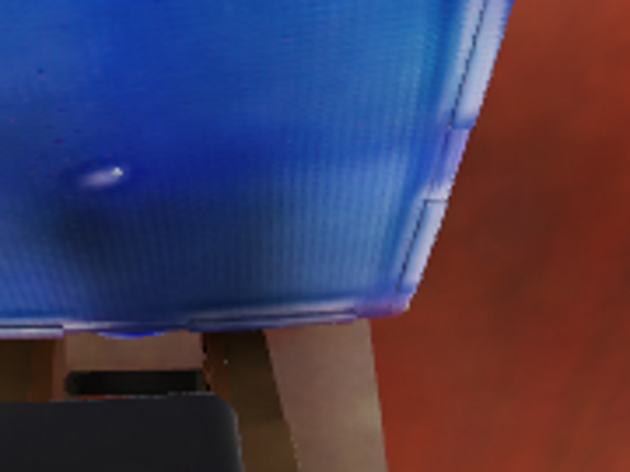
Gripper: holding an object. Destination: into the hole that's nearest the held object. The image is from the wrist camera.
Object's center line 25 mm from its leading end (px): (127, 250)

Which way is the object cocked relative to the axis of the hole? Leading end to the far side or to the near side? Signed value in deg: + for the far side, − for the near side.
1

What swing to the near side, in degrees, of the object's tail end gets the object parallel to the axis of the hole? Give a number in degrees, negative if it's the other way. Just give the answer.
-1
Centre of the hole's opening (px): (137, 382)
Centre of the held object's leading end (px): (133, 330)

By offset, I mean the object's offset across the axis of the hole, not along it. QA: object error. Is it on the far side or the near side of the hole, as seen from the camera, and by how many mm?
Far side, 1.7 mm

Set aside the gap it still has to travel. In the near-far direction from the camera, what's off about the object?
It's too far from the camera.

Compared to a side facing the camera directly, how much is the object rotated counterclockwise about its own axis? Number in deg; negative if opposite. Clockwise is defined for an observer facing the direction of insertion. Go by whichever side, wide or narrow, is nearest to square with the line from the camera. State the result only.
-2
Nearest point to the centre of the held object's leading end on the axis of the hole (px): (134, 340)
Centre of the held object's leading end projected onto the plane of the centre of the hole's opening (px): (136, 373)
